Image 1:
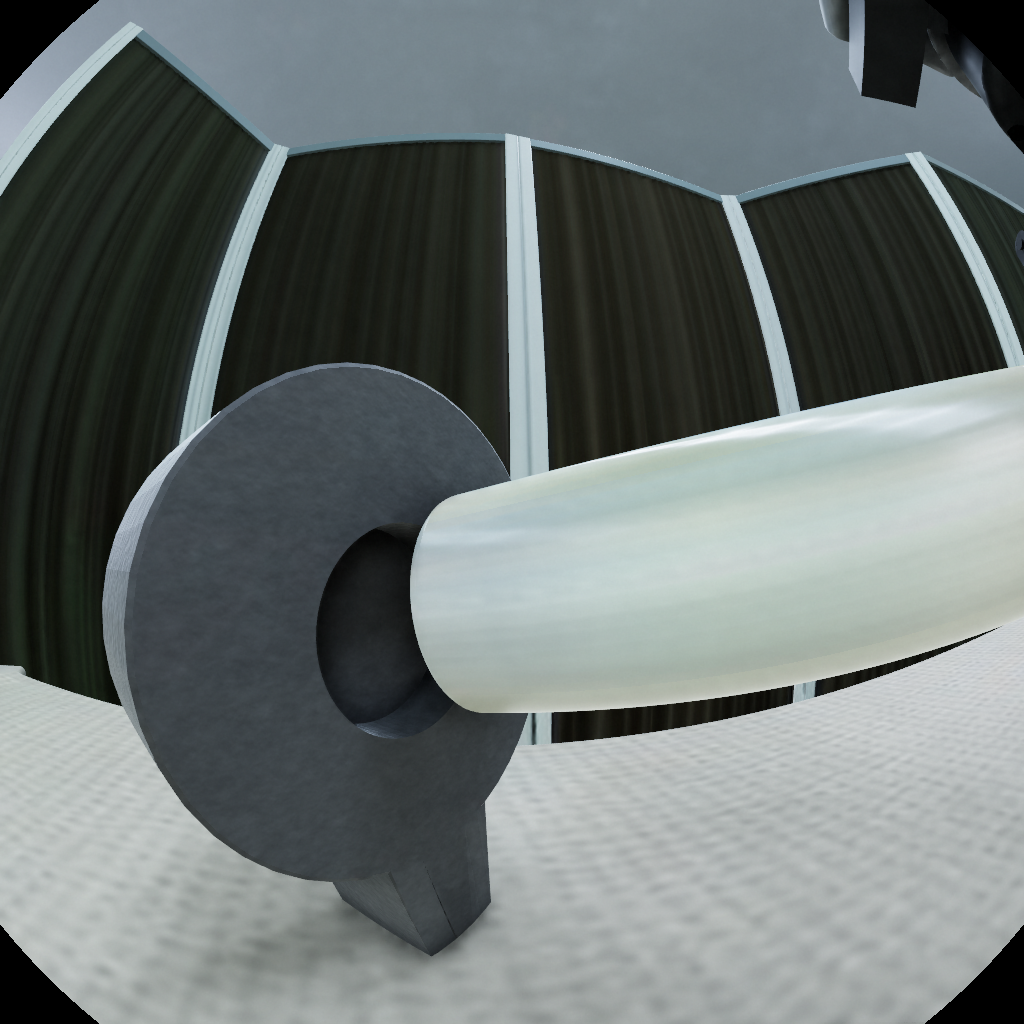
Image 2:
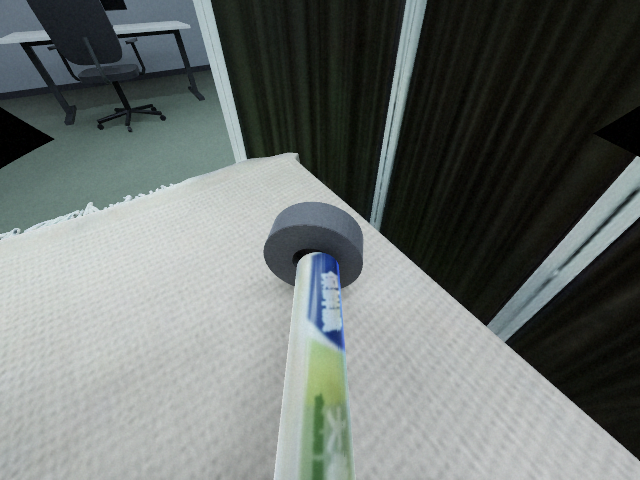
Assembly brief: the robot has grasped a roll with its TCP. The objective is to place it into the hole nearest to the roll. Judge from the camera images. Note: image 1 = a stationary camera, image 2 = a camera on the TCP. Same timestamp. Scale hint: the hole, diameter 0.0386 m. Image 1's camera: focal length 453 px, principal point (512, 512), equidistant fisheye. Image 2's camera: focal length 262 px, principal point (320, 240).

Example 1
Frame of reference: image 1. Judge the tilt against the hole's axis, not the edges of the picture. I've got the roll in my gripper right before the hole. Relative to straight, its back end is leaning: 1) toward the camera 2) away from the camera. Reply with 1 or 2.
2
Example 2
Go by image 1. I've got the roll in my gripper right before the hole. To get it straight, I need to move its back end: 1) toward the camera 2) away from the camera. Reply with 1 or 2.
1
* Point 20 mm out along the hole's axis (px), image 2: (308, 279)
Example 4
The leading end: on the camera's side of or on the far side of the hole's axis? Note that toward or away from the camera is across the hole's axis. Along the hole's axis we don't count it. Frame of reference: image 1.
Far side
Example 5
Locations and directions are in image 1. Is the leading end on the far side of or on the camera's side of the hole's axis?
Far side
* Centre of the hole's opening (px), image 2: (312, 262)
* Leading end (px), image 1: (473, 603)
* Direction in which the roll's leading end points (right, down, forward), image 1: [-0.89, 0.20, 0.41]
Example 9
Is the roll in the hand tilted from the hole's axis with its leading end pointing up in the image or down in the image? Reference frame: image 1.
Down
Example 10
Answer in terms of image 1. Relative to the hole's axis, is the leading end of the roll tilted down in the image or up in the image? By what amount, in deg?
8° down
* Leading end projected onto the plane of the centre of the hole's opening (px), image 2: (319, 259)
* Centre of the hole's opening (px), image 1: (409, 631)
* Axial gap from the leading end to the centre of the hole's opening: 9.1 mm
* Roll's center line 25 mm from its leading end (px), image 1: (613, 583)
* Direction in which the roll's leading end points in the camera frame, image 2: [0.00, -0.60, 0.80]
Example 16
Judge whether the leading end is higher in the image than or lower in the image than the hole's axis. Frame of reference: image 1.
Higher
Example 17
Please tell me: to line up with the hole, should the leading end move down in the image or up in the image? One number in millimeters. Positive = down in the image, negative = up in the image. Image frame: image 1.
5.8
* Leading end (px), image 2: (317, 267)
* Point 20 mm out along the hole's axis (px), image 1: (503, 641)
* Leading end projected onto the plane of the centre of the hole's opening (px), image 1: (435, 602)
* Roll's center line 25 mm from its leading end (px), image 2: (317, 287)
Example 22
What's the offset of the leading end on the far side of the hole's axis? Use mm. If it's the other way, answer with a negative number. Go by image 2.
-6.1
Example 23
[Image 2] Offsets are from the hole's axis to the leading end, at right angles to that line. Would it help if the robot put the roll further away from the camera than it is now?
Yes
